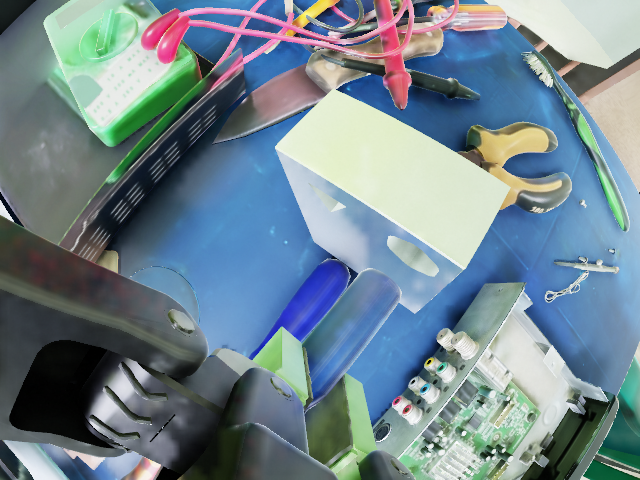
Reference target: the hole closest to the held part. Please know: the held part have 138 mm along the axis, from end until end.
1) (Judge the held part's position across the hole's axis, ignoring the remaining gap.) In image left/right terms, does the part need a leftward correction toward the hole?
No

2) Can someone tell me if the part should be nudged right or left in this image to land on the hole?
It should be nudged right.

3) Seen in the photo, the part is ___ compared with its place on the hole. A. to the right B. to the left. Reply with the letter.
B

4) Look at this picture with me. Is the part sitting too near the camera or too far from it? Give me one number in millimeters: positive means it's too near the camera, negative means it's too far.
-4.7 mm

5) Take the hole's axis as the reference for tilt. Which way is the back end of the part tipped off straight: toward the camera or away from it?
The back end is tipped toward the camera.

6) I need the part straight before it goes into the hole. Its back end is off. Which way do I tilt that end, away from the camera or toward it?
Away from the camera.

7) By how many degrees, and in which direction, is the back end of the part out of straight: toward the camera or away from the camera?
8°, toward the camera
